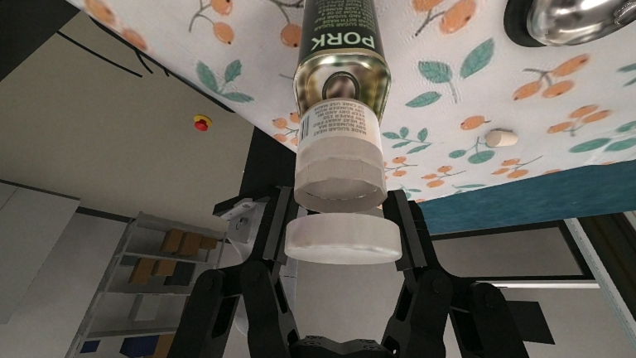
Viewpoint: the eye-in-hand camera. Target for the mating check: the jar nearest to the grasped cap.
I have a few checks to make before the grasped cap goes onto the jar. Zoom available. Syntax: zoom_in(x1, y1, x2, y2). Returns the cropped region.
zoom_in(250, 140, 450, 340)
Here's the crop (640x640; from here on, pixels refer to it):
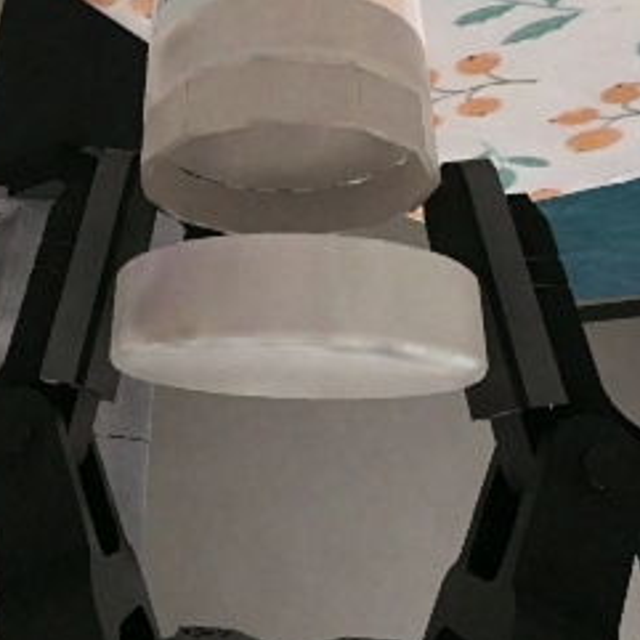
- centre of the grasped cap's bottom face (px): (292, 290)
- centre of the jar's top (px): (286, 189)
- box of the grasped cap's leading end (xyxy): [117, 231, 478, 327]
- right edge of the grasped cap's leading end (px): (473, 293)
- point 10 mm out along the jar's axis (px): (287, 248)
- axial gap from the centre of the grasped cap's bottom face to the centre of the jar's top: 15.7 mm
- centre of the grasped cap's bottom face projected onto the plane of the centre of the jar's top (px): (290, 197)
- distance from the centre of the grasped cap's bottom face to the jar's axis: 3.4 mm
